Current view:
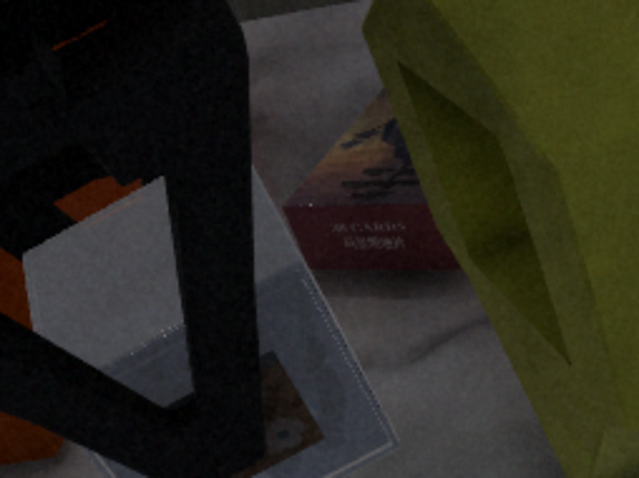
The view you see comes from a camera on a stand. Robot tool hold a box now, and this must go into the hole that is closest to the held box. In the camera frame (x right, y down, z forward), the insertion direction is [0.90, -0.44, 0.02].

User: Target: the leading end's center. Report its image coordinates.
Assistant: (318, 287)

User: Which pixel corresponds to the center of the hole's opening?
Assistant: (482, 206)

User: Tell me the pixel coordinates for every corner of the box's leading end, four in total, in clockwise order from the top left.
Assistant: (236, 133), (330, 307), (403, 448), (302, 261)

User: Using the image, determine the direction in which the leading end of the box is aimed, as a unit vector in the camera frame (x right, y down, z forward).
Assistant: [0.88, -0.47, -0.06]

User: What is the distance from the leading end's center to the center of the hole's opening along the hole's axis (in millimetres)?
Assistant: 31.4 mm

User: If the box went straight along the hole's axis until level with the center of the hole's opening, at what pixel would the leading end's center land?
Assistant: (482, 206)

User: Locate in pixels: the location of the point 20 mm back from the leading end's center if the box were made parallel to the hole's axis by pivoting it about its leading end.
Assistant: (211, 340)

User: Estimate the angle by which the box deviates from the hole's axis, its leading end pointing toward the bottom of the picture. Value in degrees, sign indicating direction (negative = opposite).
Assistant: -2

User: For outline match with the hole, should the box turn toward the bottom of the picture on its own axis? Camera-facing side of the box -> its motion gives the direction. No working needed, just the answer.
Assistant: No

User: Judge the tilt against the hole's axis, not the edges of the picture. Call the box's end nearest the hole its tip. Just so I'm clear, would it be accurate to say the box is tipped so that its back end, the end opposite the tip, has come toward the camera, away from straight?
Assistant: No

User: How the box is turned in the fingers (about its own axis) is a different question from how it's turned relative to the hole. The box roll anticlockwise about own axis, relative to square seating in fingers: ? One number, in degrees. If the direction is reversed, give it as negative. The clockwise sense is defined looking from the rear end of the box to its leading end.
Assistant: -4

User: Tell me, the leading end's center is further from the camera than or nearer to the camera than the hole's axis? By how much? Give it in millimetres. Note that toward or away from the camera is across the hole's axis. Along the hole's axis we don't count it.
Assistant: Nearer, 0.2 mm

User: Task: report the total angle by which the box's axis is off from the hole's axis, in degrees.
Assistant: 5 deg
